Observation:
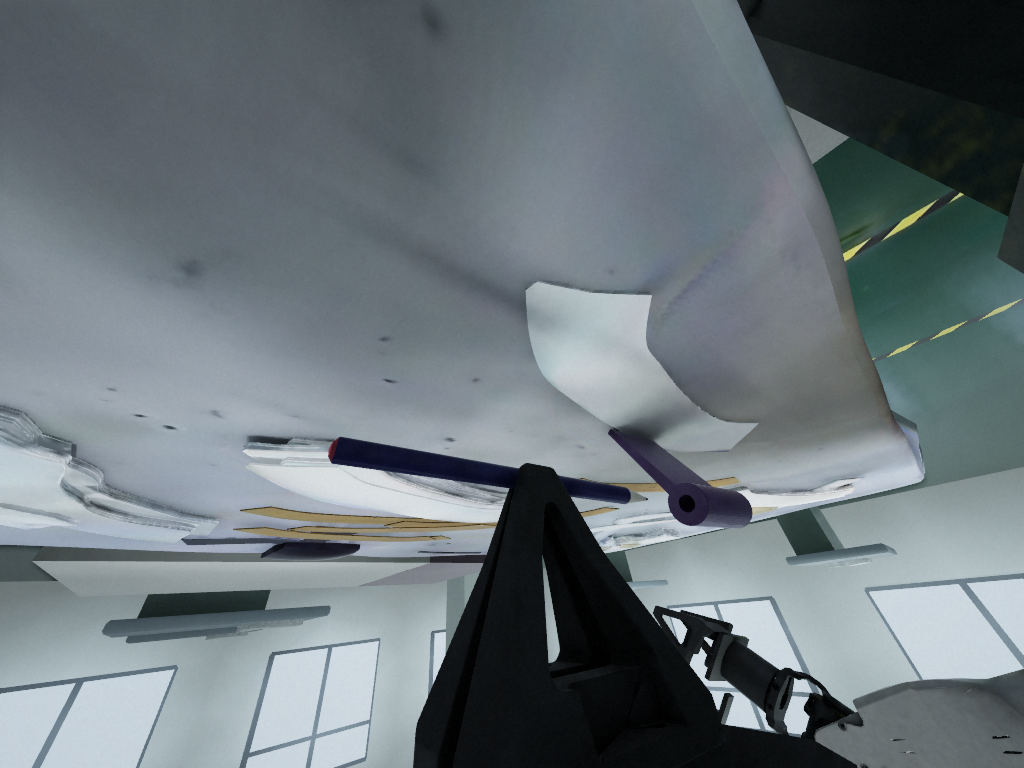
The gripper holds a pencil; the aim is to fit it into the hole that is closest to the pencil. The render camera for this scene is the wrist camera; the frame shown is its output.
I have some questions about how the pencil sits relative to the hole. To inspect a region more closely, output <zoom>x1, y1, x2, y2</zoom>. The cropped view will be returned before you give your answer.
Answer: <zoom>580, 410, 720, 550</zoom>
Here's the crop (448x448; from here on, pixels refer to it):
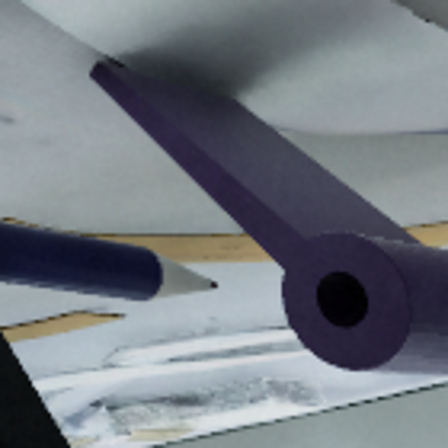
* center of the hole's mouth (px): [341, 299]
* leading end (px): [217, 285]
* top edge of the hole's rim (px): [340, 271]
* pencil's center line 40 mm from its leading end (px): [30, 256]
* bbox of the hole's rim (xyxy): [316, 271, 367, 328]
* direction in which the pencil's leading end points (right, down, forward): [0.84, 0.27, 0.48]
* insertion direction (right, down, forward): [0.84, 0.25, 0.48]
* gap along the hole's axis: 28.9 mm
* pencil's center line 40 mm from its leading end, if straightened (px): [27, 263]
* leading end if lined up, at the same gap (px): [230, 286]
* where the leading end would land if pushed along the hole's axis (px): [328, 298]
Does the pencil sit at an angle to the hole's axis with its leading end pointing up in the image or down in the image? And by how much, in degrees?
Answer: down, 1.5 degrees
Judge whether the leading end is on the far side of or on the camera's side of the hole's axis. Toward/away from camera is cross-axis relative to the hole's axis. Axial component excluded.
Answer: far side
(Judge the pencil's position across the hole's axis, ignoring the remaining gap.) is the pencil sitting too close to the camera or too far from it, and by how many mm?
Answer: too far from the camera, 2.3 mm
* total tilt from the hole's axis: 1.6 degrees
